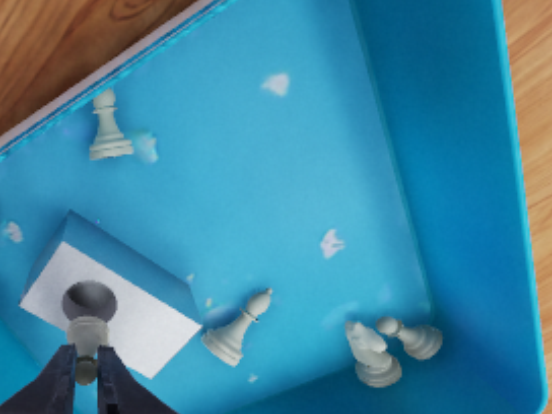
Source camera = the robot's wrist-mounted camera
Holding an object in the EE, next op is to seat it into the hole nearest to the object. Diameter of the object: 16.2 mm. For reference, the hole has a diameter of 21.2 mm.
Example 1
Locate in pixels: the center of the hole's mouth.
(89, 304)
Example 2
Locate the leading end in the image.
(88, 330)
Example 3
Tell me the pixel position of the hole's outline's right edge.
(117, 307)
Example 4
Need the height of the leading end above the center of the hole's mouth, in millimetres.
4.1 mm
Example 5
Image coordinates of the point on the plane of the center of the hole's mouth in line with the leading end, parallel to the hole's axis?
(88, 324)
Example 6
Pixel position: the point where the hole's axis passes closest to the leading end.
(89, 310)
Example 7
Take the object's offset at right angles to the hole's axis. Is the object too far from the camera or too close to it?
Too far from the camera, by 9.0 mm.
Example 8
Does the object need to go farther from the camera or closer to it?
Closer to the camera, by 9.0 mm.
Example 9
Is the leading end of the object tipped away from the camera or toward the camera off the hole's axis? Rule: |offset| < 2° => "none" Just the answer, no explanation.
Toward
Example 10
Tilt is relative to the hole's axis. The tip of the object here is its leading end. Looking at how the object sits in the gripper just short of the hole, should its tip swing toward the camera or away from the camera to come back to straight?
Its tip should swing 11° away from the camera.
